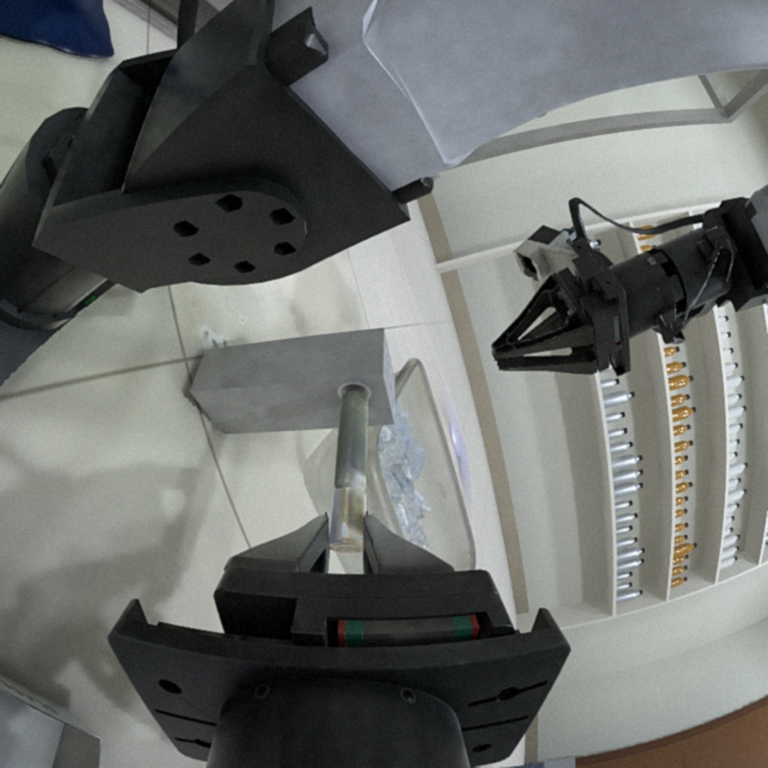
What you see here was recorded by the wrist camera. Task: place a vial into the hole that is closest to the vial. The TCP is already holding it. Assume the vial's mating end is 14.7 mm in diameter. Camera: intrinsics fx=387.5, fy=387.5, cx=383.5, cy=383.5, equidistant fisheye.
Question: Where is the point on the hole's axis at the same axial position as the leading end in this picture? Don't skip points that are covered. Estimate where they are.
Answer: (353, 400)
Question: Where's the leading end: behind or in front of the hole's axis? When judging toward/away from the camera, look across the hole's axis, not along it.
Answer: in front
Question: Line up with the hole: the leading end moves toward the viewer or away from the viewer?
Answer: away
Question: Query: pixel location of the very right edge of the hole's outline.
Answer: (368, 394)
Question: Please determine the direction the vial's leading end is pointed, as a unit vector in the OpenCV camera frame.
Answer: [0.00, -0.75, 0.66]
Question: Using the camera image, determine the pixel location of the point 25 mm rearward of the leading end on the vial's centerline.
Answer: (352, 437)
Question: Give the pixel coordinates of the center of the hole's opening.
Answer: (354, 392)
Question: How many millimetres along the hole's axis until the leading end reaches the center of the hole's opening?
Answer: 5.0 mm
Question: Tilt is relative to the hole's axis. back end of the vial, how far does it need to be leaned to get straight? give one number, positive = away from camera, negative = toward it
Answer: +1.7°
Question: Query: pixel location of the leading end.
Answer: (354, 398)
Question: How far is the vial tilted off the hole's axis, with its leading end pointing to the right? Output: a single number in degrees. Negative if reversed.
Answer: -0.7
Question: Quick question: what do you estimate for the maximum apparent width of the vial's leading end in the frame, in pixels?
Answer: 27
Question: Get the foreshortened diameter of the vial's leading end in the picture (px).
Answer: 17
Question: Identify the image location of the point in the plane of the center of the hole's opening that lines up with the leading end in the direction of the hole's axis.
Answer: (355, 390)
